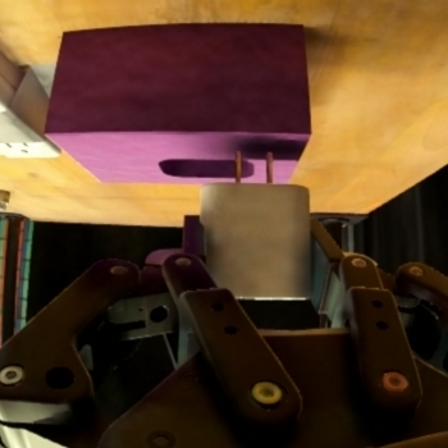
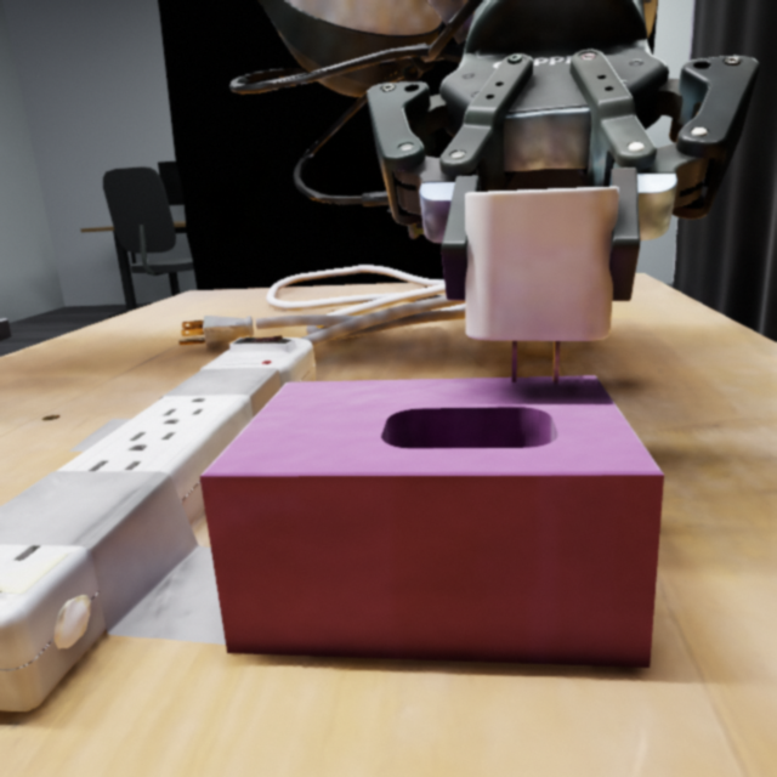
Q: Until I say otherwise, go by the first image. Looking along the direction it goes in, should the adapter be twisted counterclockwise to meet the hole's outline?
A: Yes.

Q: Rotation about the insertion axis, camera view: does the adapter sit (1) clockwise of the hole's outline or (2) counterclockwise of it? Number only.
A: 1

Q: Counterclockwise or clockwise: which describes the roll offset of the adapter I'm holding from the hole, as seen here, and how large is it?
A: Clockwise, 4.7°.

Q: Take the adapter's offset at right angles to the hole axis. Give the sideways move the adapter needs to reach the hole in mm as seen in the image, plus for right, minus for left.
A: -20.2 mm

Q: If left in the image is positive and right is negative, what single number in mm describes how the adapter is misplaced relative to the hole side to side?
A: -20.2 mm

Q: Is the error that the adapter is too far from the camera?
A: No

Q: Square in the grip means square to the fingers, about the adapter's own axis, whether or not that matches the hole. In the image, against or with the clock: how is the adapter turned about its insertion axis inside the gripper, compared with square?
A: against the clock
